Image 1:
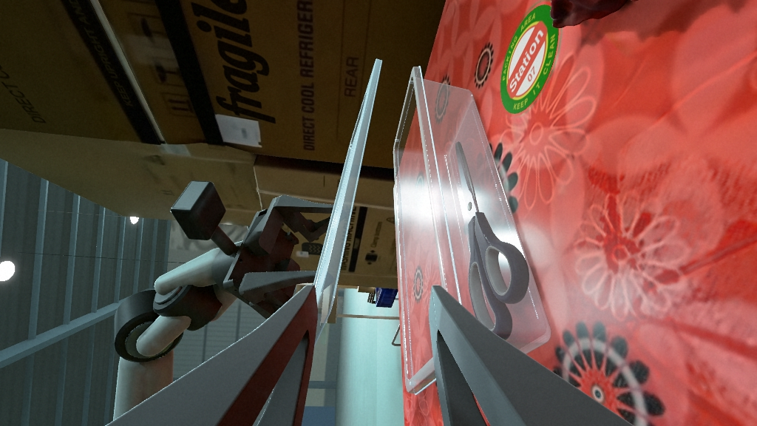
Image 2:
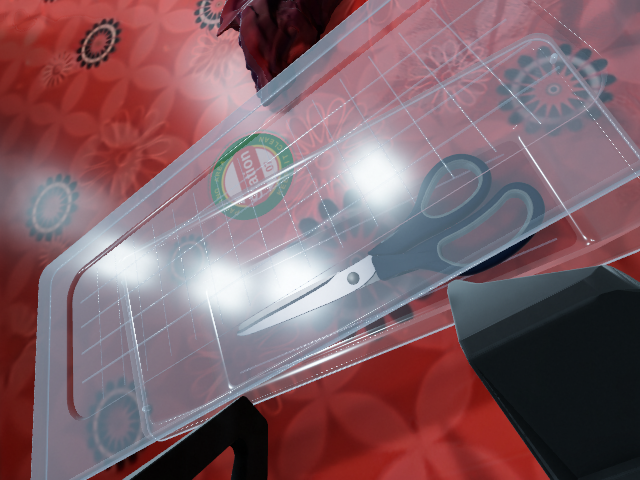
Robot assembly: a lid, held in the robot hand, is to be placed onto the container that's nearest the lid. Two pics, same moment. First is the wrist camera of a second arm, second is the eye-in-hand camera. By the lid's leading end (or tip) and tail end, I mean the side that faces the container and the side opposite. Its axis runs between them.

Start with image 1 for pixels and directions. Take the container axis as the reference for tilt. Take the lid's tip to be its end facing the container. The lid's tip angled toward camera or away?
away
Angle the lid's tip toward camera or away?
toward
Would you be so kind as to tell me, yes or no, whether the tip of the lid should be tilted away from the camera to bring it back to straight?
No
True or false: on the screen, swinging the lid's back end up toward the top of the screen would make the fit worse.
True
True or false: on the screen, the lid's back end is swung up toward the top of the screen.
True
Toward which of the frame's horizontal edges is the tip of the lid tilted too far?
Toward the bottom edge
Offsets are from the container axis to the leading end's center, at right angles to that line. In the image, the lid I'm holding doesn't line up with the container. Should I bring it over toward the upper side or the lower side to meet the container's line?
lower
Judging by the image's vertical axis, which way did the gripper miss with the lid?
Up
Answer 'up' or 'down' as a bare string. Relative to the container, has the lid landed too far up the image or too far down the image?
up
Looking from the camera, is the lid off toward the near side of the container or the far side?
Far side
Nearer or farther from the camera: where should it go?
nearer
